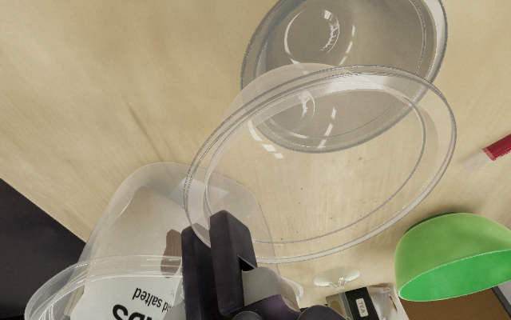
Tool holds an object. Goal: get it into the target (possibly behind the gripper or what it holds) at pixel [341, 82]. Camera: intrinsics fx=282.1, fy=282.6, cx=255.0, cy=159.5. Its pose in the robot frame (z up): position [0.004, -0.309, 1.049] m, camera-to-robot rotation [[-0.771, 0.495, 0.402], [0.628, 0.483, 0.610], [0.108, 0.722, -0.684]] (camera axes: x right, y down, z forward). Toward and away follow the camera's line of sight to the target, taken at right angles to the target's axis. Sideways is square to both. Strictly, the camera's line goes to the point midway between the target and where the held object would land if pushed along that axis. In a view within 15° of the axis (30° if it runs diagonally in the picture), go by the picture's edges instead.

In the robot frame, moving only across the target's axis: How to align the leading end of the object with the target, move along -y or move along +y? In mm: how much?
+y, 7.6 mm

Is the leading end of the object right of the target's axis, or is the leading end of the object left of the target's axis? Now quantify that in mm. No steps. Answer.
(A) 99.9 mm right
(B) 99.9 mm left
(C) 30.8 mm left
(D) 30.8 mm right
C

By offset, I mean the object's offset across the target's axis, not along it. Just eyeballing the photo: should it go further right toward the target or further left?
It should go further right.

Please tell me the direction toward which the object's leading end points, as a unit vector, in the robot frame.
[0.09, -0.01, -1.00]

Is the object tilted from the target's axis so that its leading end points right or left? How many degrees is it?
left, 5.4°

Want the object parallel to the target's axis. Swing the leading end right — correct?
yes

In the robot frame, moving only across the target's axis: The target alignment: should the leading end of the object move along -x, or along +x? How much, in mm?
-x, 29.9 mm

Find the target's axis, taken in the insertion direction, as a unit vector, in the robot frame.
[0.00, 0.00, -1.00]

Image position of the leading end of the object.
(283, 113)

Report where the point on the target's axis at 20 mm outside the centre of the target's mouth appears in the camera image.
(356, 107)

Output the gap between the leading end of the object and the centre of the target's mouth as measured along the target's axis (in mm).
4.2 mm

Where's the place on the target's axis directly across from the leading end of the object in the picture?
(344, 87)

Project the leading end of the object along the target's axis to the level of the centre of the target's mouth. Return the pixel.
(282, 108)

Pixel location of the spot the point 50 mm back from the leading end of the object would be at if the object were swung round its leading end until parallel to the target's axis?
(307, 194)
